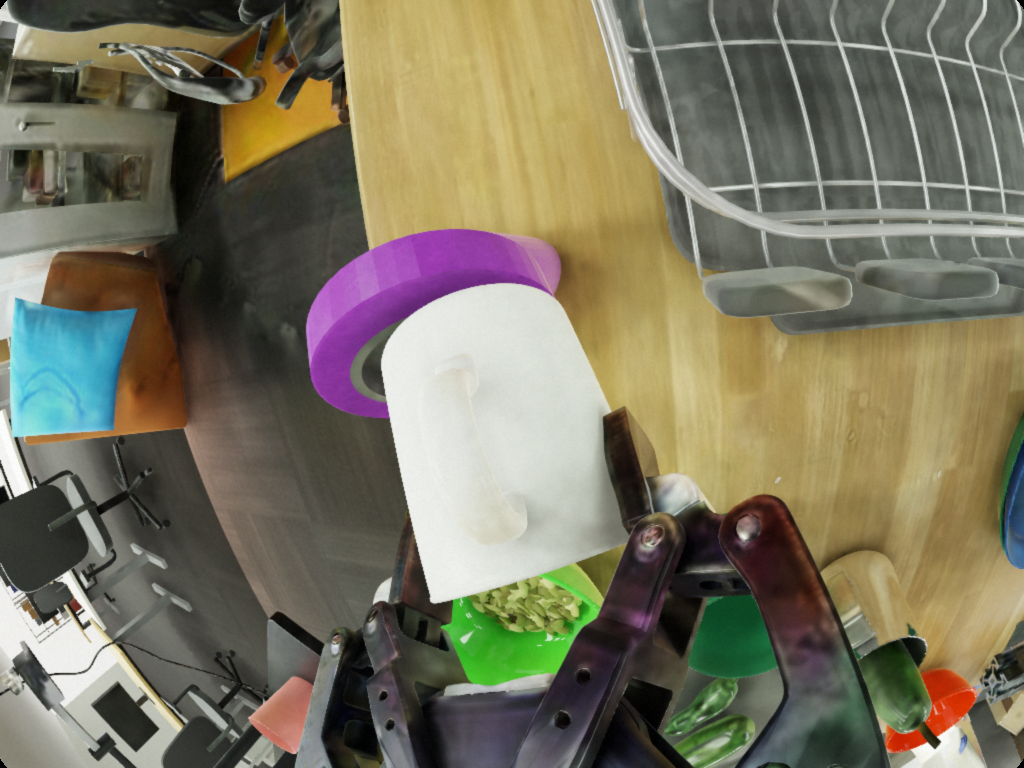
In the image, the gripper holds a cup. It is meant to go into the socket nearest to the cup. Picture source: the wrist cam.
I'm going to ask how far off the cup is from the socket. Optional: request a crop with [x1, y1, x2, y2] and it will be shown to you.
[100, 60, 680, 640]
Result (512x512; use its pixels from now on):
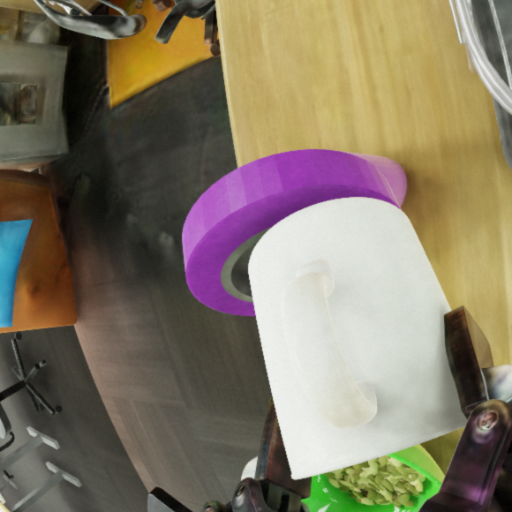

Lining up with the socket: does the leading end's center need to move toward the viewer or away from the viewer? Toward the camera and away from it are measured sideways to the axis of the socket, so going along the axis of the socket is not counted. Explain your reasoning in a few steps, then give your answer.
Leading end at (328, 243), socket at (300, 265)
Gap along the axis ≈ 11.4 mm
Pushed straight in, it lands at (320, 221)
Its miss has a component of 35.1 px toward the viewer
Scale that way ≈ 1.17 px/mm
Offset = 35.1 / 1.17 = 30.0 mm
Answer: away
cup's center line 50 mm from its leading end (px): (365, 359)
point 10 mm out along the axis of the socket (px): (305, 282)
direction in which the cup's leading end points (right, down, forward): [-0.30, -0.86, 0.40]
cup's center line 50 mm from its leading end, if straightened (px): (368, 358)
